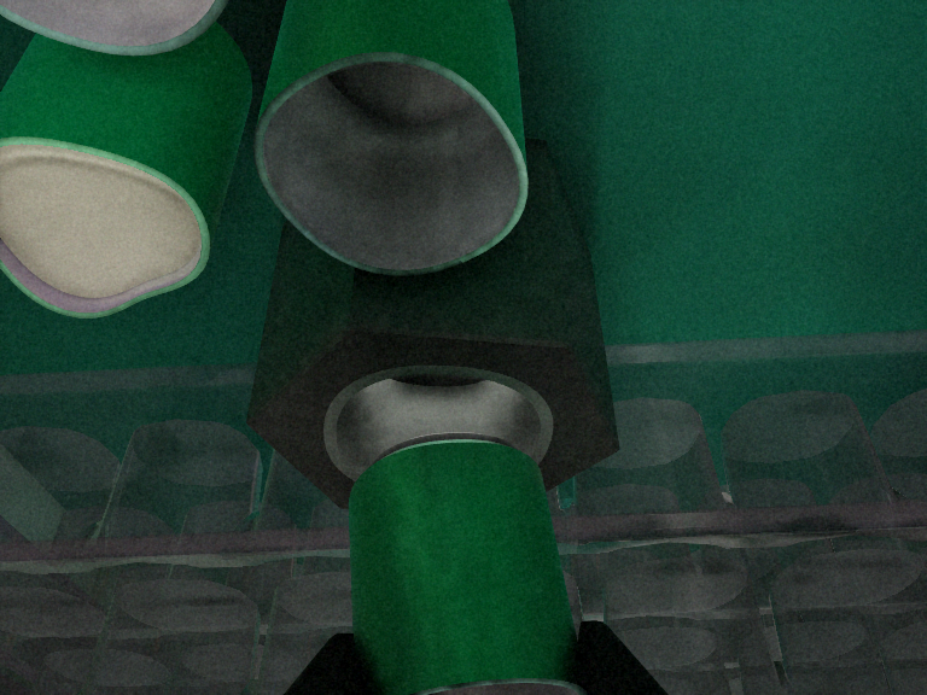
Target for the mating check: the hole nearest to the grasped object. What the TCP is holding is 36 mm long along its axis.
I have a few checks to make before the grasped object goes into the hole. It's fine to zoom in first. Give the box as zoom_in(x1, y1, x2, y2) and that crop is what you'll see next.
zoom_in(190, 195, 690, 695)
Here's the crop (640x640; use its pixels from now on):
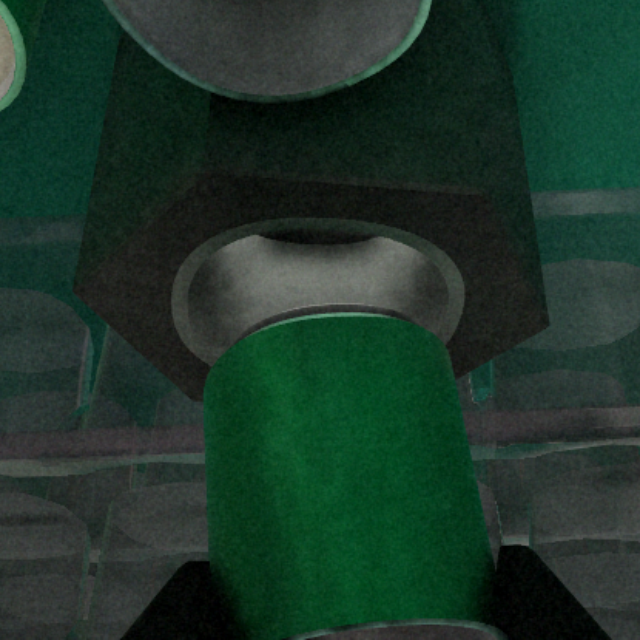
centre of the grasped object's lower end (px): [323, 358]
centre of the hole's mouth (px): [317, 312]
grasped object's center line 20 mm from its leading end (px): [343, 522]
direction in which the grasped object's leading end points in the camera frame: [-0.12, -0.76, 0.64]
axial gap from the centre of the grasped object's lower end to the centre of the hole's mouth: 3.4 mm
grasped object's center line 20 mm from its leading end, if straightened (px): [321, 525]
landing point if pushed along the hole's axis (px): [323, 333]
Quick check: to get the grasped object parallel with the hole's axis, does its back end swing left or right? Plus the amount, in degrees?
left, 6°
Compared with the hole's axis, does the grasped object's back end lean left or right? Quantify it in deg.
right, 6°
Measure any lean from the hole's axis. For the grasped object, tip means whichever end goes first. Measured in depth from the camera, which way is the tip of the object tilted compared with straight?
Away from the camera
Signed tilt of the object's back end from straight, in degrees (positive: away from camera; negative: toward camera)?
-2°
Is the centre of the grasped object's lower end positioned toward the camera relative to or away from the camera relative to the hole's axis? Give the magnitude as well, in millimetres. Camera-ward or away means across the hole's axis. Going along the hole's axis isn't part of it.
away, 4.6 mm
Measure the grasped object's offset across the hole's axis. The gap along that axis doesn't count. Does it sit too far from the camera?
Yes.
